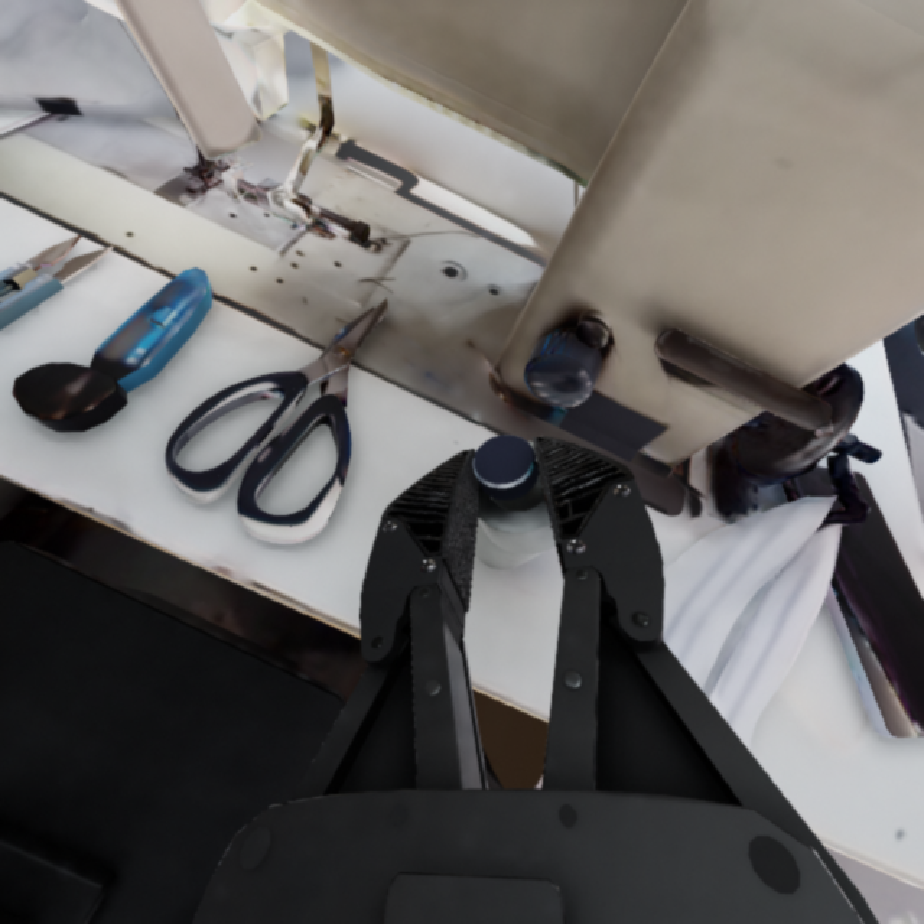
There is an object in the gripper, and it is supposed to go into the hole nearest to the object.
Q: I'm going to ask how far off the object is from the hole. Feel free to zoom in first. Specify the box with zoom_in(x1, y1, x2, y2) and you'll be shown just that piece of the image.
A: zoom_in(410, 410, 560, 560)
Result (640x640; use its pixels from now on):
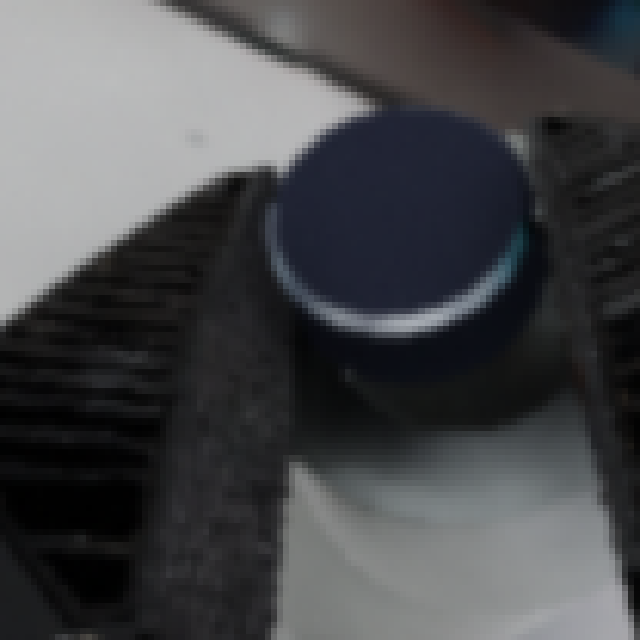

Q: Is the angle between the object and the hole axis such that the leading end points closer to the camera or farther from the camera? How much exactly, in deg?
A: farther, 1 deg

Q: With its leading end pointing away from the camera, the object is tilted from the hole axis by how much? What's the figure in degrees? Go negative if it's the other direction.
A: 1

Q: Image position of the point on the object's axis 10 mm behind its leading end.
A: [402, 225]

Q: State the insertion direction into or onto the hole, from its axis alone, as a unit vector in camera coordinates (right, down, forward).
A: [0.26, 0.53, 0.81]

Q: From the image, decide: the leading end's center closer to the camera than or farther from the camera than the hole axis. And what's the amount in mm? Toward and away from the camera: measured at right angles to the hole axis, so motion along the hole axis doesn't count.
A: farther, 2.1 mm

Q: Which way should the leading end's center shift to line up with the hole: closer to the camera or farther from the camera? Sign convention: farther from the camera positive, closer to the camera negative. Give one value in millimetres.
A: -2.1

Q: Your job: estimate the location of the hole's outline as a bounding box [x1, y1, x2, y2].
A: [332, 204, 597, 433]

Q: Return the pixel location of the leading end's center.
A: [418, 276]

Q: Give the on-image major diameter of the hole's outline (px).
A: 268 px

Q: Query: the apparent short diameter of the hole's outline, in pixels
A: 227 px

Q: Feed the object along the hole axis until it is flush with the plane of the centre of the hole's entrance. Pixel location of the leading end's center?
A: [428, 306]

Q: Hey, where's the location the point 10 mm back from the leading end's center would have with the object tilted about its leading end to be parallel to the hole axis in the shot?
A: [400, 224]

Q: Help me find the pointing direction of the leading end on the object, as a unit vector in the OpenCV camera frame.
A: [0.25, 0.51, 0.82]

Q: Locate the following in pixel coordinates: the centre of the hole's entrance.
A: [462, 314]
